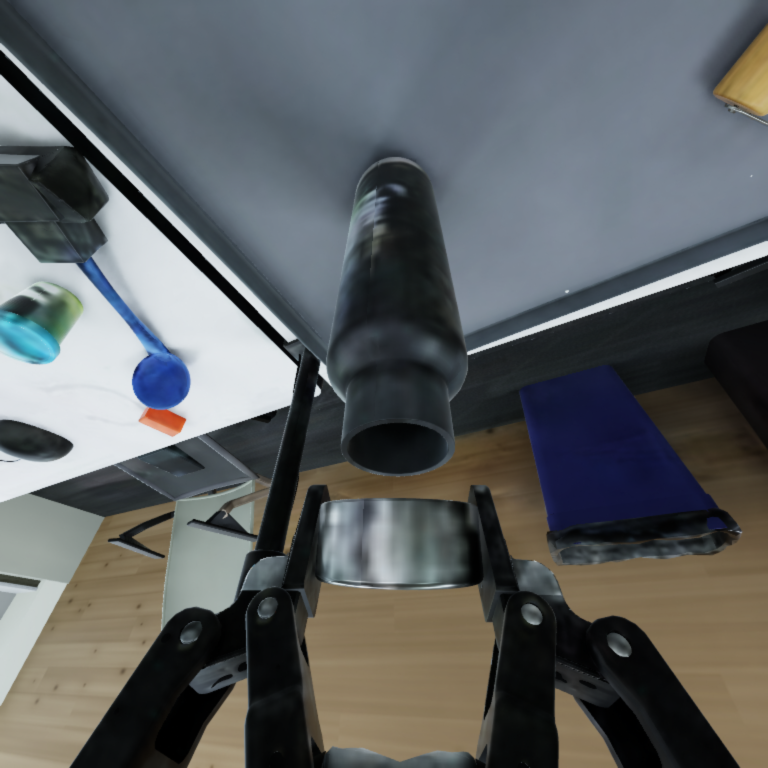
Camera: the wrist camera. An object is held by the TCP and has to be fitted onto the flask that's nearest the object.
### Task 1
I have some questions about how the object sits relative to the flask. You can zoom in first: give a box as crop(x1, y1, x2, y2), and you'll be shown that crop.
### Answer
crop(260, 330, 560, 630)
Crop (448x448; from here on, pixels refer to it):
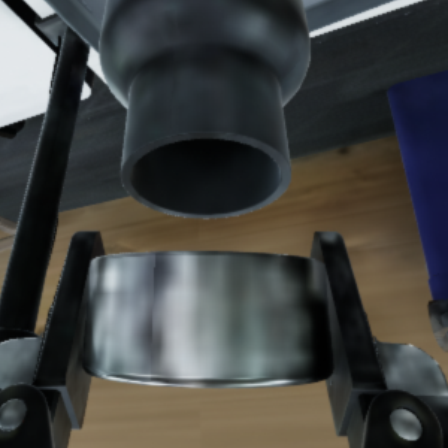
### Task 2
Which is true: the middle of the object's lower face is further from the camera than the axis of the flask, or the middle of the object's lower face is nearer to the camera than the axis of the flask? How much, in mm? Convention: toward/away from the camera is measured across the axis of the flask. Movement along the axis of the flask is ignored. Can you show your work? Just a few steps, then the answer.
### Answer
Leading end at [206, 262], flask at [205, 181]
Gap along the axis ≈ 24.5 mm
Pushed straight on, it lands at [205, 175]
Its miss has a component of 6.3 px nearer to the camera
Scale that way ≈ 1.81 px/mm
Offset = 6.3 / 1.81 = 3.5 mm
So: nearer, 3.5 mm
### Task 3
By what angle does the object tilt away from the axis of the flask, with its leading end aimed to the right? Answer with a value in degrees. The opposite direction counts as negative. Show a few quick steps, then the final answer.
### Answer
Leading end at [206, 262]
20 mm back along its center line: [206, 355]
If it were straight, that would be at [208, 353]
The difference has a component of 1.2 px to the left
At about 4.46 px/mm, that's 1.2 / 4.46 = 0.3 mm
Its rear end leans asin(0.3 / 20) = 1° that way, so its leading end points to the right
So: 1
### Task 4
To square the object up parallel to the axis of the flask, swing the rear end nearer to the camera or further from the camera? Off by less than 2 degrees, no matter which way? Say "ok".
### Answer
nearer
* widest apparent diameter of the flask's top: 171 px
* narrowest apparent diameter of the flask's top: 87 px
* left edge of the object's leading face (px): [93, 261]
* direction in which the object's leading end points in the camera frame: [0.01, -0.91, 0.41]
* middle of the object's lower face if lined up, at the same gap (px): [207, 267]
